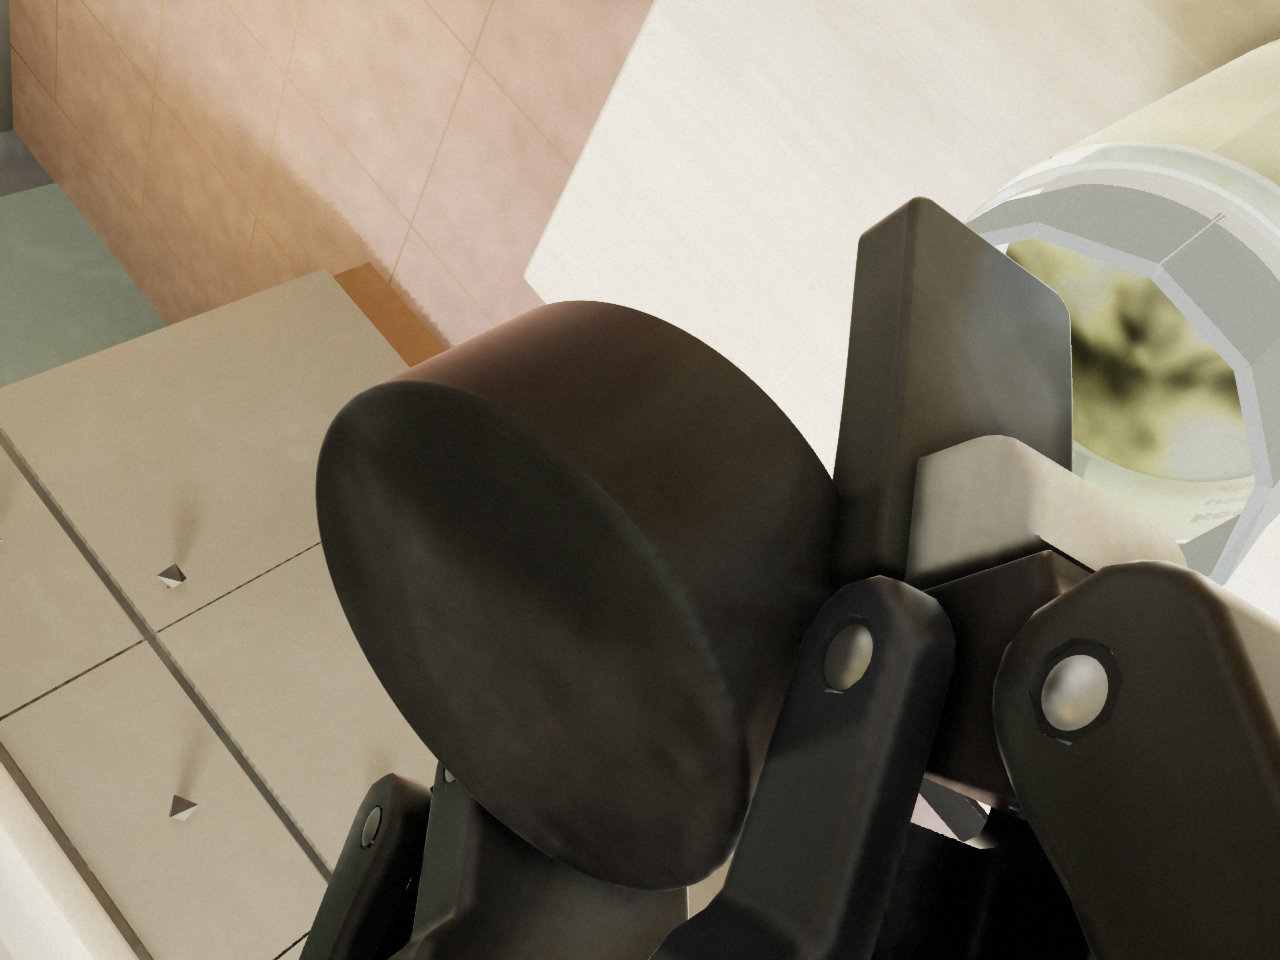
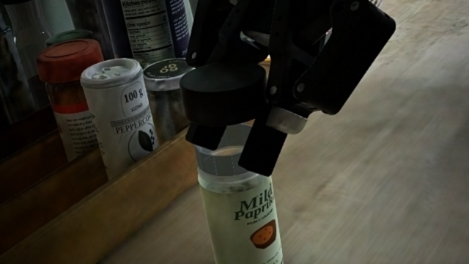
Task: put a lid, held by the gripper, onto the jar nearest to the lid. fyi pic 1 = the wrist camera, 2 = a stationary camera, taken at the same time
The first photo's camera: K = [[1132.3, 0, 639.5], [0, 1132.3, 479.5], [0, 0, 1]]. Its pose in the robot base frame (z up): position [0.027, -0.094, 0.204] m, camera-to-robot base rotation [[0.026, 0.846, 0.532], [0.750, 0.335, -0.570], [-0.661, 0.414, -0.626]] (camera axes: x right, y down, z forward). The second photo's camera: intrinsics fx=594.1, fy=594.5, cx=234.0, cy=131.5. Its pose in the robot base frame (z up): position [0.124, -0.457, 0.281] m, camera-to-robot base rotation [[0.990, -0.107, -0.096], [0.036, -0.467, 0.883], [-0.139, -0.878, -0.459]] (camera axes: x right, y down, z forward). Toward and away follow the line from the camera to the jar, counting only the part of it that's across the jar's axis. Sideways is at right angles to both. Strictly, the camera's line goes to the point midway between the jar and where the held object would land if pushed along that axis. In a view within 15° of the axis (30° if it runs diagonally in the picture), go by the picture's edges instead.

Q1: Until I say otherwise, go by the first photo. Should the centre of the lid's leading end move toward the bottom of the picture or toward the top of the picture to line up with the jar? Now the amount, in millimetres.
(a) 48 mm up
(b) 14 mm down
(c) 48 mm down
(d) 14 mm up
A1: b
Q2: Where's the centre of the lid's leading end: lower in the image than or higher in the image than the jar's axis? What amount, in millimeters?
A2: Higher, 14 mm
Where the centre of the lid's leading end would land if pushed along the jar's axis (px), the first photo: (834, 417)
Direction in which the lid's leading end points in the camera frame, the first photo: [0.63, -0.44, 0.64]
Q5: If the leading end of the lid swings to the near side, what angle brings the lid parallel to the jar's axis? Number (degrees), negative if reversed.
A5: 1
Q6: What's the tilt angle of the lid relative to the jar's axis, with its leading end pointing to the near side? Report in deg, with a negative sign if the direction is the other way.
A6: -1
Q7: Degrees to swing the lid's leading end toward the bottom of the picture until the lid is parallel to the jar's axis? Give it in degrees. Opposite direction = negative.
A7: 2
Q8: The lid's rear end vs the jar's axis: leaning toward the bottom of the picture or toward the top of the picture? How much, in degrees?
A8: Down, 2°
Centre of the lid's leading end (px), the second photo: (227, 108)
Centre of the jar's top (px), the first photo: (1031, 440)
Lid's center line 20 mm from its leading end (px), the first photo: (499, 657)
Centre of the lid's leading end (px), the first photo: (650, 543)
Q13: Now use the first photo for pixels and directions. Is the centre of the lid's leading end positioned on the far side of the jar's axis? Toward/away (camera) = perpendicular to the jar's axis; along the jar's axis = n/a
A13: Yes
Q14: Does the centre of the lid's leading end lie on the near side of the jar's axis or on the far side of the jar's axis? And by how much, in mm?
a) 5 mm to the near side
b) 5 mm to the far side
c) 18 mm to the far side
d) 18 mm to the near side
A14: c
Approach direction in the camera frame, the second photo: [0.14, 0.88, 0.46]
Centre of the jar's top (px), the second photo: (228, 138)
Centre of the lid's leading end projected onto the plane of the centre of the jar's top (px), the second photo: (235, 156)
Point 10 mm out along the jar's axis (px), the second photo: (225, 124)
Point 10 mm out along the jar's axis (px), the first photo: (983, 483)
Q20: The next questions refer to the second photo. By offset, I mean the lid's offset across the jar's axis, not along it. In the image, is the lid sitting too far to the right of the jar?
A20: Yes
